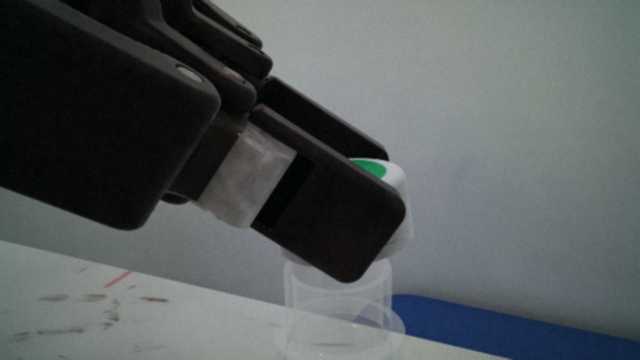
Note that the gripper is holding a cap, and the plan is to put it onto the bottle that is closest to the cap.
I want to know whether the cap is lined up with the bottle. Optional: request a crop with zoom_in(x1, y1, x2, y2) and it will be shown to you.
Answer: zoom_in(220, 130, 450, 360)
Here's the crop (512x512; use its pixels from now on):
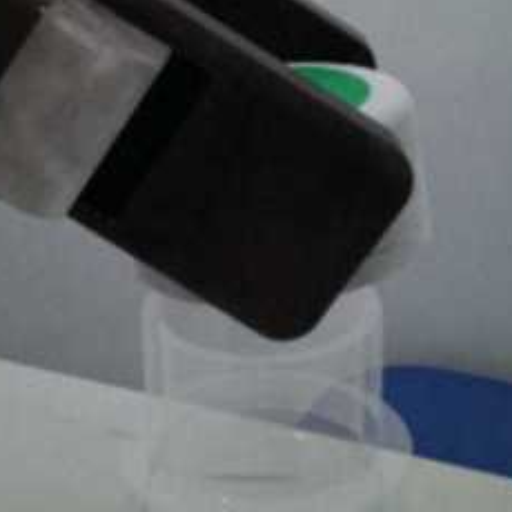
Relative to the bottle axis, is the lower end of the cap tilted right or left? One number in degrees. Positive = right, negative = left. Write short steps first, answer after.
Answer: Lower end at (279,243)
10 mm back along its center line: (269,157)
If it were straight, that would be at (278,158)
The difference has a component of 9.0 px left
At about 9.38 px/mm, that's 9.0 / 9.38 = 1.0 mm
Its rear end leans asin(1.0 / 10) = 6° that way, so its lower end points right
Answer: +6
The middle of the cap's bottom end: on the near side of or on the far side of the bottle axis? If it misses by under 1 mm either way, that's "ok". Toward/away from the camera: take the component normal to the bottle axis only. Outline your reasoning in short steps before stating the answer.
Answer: Lower end at (279,243), bottle at (262,304)
Gap along the axis ≈ 4.2 mm
Pushed straight on, it lands at (280,278)
Its miss has a component of 25.7 px to the far side
Scale that way ≈ 4.15 px/mm
Offset = 25.7 / 4.15 = 6.2 mm
Answer: far side
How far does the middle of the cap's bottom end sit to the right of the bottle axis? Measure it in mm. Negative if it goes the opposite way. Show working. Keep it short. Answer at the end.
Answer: Lower end at (279,243), bottle at (262,304)
Gap along the axis ≈ 4.2 mm
Pushed straight on, it lands at (280,278)
Its miss has a component of 18.5 px right
Scale that way ≈ 9.28 px/mm
Offset = 18.5 / 9.28 = 2.0 mm
Answer: +2.0
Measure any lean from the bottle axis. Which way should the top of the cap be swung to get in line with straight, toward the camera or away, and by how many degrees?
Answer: Toward the camera, 2°
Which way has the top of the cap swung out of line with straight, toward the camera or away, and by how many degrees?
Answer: Away from the camera, 2°
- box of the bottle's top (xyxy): [141, 253, 382, 363]
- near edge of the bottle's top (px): (262,364)
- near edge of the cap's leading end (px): (280,306)
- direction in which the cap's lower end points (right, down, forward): [0.12, 0.95, 0.29]
